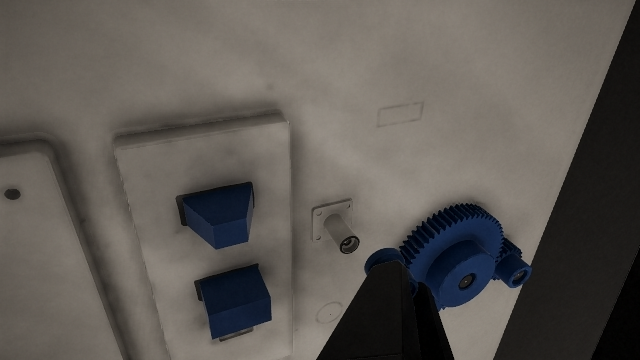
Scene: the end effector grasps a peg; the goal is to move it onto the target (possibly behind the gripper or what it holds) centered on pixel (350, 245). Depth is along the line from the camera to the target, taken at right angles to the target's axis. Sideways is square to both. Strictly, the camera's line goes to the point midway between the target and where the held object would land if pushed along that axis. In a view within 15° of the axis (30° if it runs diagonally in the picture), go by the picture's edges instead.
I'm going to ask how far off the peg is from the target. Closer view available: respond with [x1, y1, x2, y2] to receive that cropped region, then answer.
[320, 190, 420, 290]
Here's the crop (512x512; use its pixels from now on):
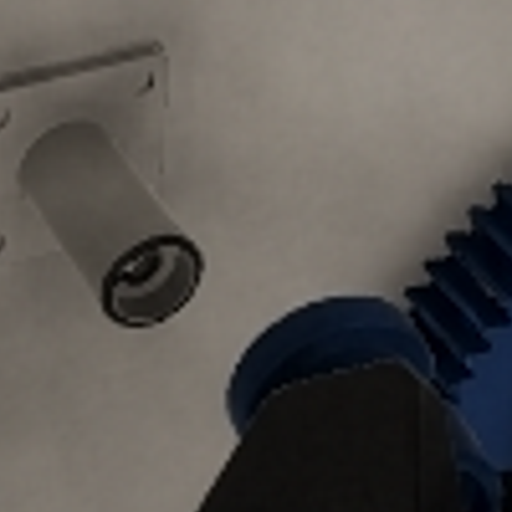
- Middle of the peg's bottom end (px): (320, 370)
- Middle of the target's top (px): (155, 285)
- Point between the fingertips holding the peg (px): (392, 431)
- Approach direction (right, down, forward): [-0.40, -0.50, 0.77]
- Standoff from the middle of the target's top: 13.7 mm
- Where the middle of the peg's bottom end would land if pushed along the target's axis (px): (224, 250)

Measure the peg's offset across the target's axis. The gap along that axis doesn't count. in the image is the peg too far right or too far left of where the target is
too far right

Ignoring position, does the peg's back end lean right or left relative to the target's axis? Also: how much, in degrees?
7° left
